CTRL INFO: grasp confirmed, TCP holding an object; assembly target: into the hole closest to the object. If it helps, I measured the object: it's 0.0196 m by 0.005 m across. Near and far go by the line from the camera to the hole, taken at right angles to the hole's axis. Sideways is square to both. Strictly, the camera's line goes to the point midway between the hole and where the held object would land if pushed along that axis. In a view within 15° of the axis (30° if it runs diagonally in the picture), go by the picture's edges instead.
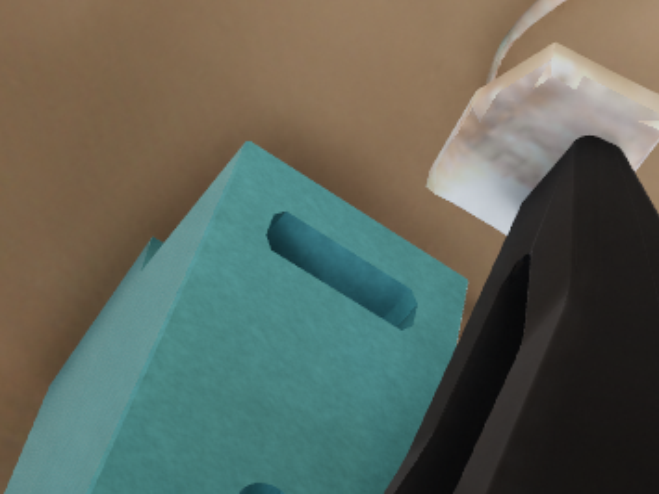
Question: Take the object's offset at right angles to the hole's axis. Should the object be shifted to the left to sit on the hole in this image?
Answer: Yes

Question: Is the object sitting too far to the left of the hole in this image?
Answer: No

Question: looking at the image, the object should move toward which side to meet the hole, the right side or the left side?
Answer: the left side

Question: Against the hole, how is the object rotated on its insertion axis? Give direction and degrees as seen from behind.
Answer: Anticlockwise 5°

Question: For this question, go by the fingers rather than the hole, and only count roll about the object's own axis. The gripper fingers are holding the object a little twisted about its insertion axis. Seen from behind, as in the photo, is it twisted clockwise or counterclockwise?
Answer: Clockwise

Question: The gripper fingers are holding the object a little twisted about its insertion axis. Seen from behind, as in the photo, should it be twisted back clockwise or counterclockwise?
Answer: Counterclockwise

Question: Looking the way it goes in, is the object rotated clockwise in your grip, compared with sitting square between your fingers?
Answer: Yes

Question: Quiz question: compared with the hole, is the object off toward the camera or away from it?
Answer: Toward it

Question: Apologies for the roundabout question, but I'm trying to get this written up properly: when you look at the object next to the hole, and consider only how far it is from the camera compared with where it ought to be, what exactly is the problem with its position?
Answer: It's too close to the camera

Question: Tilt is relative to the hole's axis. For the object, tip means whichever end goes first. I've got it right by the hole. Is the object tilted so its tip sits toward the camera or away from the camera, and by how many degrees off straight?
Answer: Tip away from the camera, 10°

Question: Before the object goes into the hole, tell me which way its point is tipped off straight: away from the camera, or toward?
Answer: Away

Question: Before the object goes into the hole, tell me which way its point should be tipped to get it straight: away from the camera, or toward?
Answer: Toward
